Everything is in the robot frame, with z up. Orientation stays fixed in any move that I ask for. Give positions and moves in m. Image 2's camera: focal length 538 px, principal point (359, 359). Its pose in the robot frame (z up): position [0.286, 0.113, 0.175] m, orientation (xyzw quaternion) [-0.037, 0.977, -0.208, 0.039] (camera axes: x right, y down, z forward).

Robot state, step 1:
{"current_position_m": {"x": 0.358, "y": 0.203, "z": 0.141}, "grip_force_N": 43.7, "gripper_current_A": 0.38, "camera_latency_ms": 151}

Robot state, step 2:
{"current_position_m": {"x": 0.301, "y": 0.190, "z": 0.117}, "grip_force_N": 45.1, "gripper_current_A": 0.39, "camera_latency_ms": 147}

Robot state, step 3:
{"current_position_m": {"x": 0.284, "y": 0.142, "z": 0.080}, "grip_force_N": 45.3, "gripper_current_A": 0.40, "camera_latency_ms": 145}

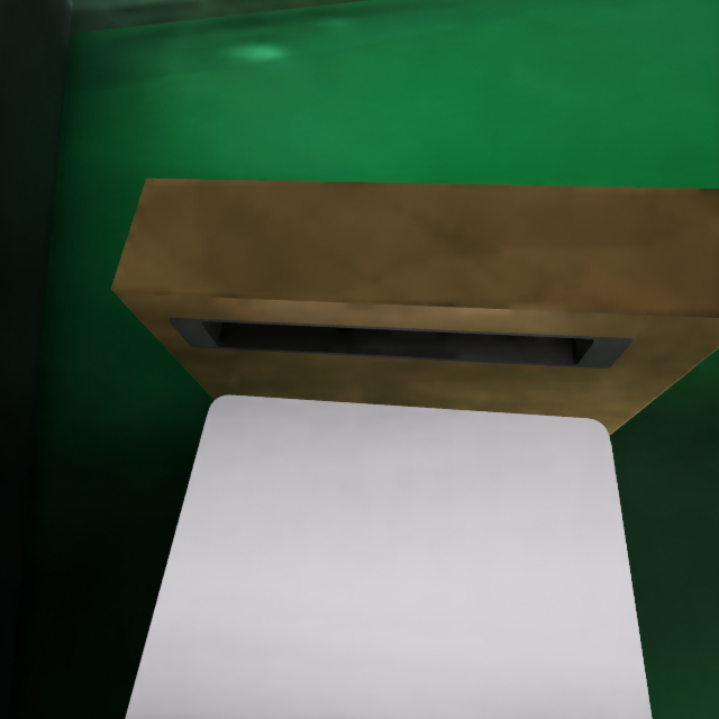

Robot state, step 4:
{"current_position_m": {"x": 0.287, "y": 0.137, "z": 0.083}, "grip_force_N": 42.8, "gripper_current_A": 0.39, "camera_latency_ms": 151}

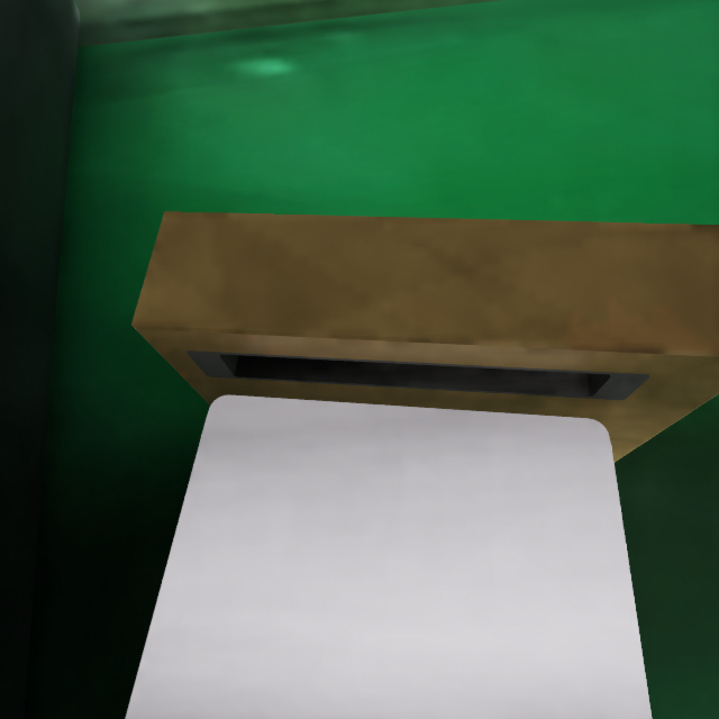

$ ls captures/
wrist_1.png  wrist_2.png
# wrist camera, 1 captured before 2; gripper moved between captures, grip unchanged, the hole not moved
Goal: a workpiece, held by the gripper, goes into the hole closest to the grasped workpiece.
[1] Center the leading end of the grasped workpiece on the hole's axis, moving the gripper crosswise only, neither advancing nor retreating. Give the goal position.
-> {"x": 0.286, "y": 0.137, "z": 0.082}

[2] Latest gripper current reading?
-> 0.39 A
